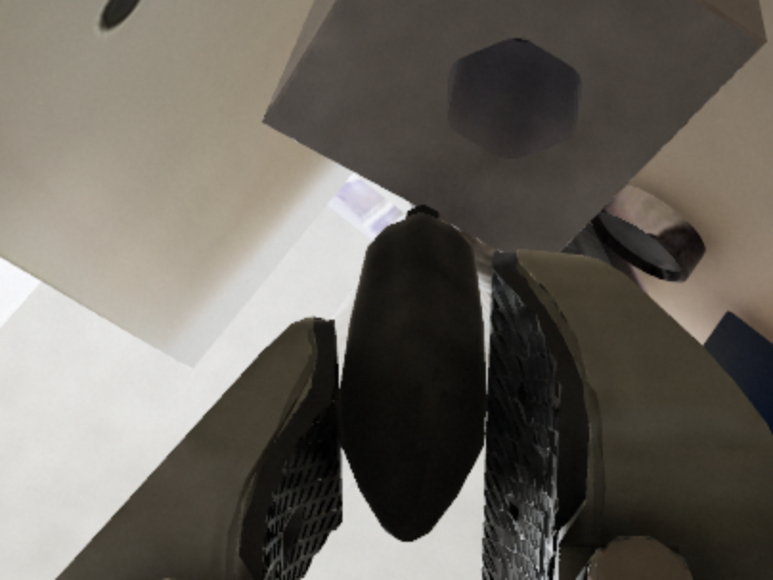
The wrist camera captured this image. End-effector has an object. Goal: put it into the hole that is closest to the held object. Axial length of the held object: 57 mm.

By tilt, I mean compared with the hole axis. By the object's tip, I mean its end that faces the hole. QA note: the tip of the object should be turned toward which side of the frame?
Right
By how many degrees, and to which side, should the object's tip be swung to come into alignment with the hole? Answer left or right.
6 degrees, right
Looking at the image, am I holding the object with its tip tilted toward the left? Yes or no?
Yes
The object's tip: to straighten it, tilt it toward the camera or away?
Toward, by 4°.
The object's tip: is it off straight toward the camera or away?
Away, by 4°.
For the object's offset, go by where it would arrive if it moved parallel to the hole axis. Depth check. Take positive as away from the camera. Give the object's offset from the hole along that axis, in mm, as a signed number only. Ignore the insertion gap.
+18
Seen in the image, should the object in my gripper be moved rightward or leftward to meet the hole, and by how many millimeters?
Rightward, 10 mm
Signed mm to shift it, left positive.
-10 mm
